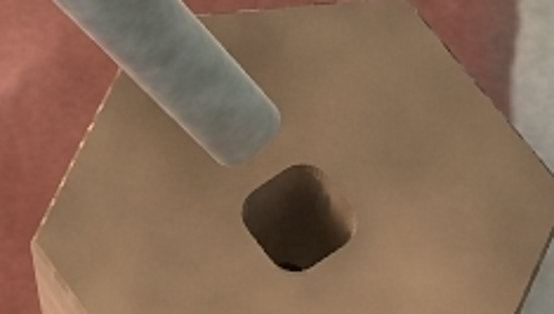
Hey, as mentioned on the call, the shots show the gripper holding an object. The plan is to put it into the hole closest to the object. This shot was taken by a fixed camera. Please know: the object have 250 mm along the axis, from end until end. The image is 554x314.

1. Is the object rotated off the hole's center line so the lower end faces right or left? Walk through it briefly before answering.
Lower end at (239, 126)
20 mm back along its center line: (156, 38)
If it were straight, that would be at (249, 29)
The difference has a component of 91.7 px left
At about 12.88 px/mm, that's 91.7 / 12.88 = 7.1 mm
Its tail end leans asin(7.1 / 20) = 21° that way, so its lower end points right
Answer: right
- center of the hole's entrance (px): (299, 217)
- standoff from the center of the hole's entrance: 21.4 mm
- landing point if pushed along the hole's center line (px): (231, 210)
